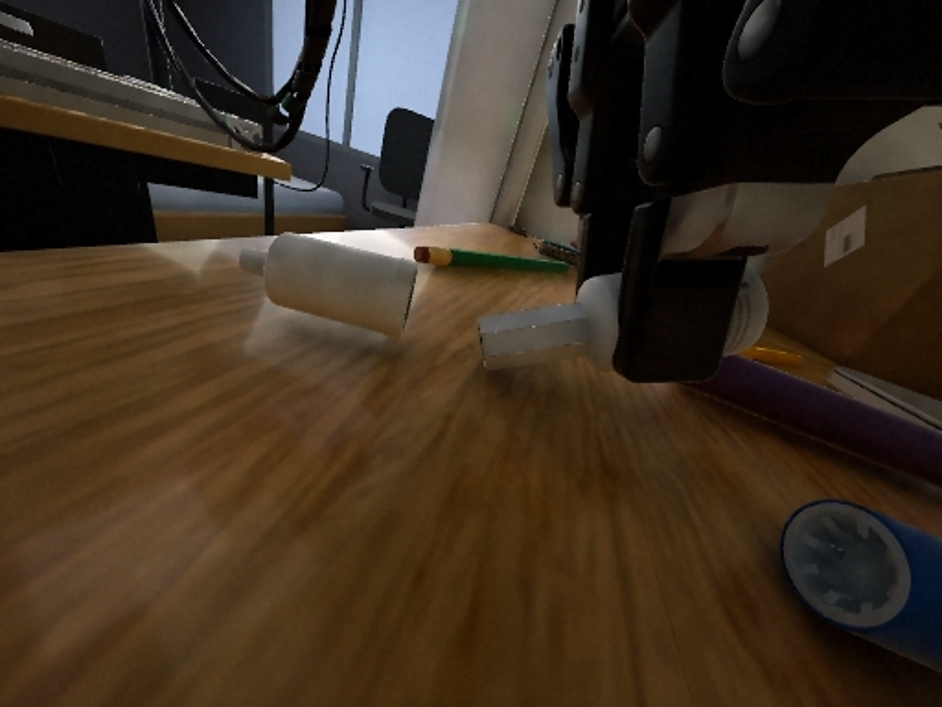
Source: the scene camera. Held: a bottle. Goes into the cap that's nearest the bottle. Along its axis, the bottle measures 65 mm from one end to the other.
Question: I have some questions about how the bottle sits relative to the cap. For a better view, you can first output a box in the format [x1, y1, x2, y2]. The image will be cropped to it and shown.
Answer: [380, 180, 710, 510]
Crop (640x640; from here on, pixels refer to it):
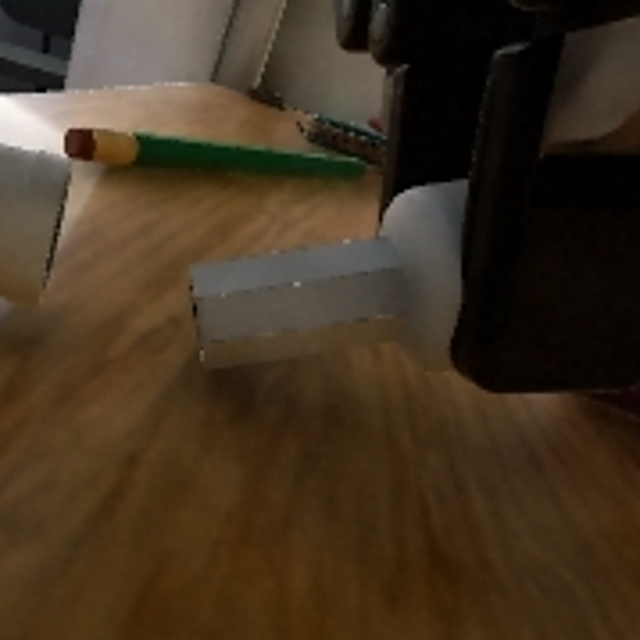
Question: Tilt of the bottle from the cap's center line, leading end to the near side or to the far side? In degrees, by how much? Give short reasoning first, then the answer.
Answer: If it were straight, the bottle would be seen about 102° from end-on
It's seen about 92° from end-on
Its rear end leans 102 - 92 = 10° to the near side, so its leading end points to the far side
Answer: 10° to the far side
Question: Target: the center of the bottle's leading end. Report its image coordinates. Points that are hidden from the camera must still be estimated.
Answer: [195, 316]
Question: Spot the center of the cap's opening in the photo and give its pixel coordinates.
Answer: [56, 235]
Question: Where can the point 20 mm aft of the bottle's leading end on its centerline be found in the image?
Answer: [341, 294]
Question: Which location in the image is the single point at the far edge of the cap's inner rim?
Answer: [58, 238]
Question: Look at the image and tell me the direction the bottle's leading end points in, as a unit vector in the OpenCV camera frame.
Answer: [-0.99, 0.15, 0.01]
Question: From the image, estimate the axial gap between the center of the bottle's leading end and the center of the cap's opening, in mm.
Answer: 20.5
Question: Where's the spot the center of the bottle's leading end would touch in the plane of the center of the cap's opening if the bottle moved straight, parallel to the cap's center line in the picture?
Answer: [46, 280]
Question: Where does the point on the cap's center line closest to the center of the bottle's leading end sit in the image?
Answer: [207, 274]
